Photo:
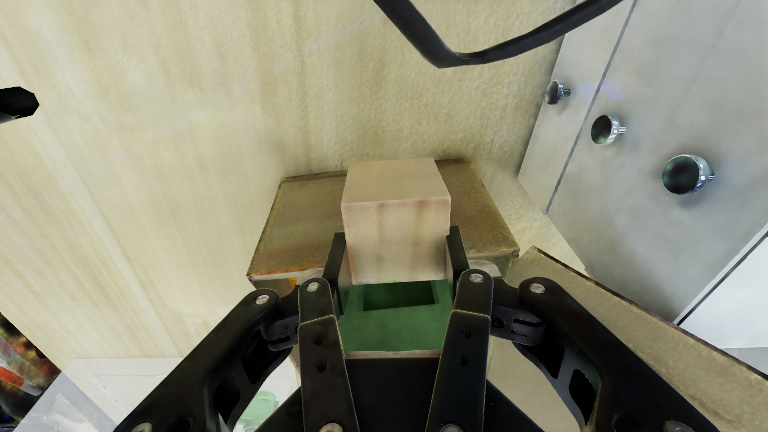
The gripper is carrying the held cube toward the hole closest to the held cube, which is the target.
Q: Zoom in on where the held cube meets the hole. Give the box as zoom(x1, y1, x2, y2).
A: zoom(270, 140, 560, 430)
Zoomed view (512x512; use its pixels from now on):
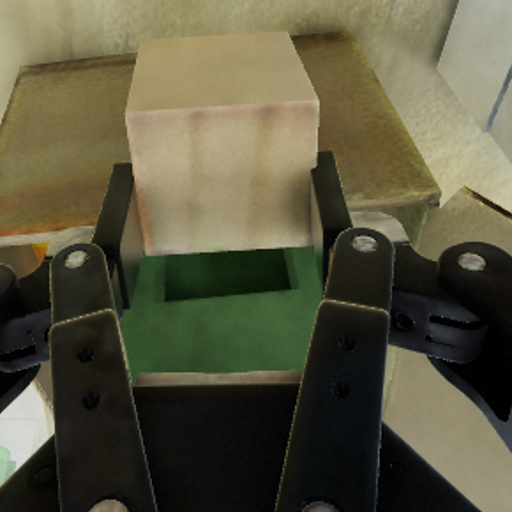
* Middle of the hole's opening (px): [221, 236]
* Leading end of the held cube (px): [224, 198]
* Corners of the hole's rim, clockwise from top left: [157, 194], [276, 182], [299, 288], [154, 303]
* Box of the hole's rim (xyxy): [154, 182, 299, 303]
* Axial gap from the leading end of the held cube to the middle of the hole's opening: 30.7 mm
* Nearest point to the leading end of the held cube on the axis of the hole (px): [213, 175]
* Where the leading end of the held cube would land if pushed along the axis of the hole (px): [231, 261]

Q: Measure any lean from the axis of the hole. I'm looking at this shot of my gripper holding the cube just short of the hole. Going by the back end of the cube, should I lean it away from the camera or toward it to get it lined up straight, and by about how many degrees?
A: Toward the camera, 8°

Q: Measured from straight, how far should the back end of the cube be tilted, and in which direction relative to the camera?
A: 8°, toward the camera

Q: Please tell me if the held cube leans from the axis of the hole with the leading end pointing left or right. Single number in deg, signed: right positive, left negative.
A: -3

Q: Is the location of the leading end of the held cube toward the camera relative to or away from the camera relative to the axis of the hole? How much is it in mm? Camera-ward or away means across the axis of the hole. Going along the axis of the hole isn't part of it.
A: Toward, 11.9 mm

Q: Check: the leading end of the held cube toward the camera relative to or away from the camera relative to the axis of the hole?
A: Toward

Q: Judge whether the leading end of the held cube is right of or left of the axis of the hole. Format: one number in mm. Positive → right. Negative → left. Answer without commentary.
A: 2.5
